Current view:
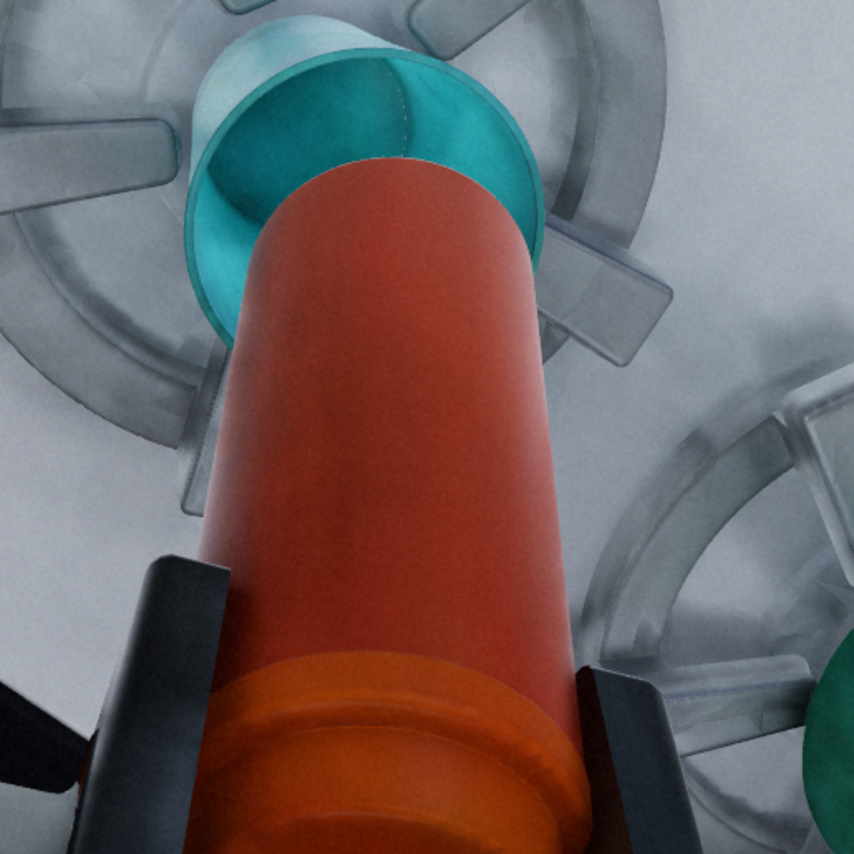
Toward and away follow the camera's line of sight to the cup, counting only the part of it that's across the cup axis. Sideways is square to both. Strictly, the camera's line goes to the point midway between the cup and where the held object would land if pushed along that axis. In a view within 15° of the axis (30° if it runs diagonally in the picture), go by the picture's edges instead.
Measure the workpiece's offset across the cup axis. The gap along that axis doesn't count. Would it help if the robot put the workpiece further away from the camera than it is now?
No
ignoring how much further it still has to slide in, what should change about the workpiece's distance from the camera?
make it closer
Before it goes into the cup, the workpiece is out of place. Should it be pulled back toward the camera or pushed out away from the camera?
Pulled back
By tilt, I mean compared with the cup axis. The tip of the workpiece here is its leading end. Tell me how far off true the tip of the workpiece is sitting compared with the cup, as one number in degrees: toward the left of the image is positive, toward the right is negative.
-13°
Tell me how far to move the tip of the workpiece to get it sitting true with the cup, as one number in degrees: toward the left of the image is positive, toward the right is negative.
13°
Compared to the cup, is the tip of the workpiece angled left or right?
Right.
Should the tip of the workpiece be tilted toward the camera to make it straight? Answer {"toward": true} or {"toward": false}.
{"toward": false}
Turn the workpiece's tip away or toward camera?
away
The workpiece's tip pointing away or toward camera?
toward
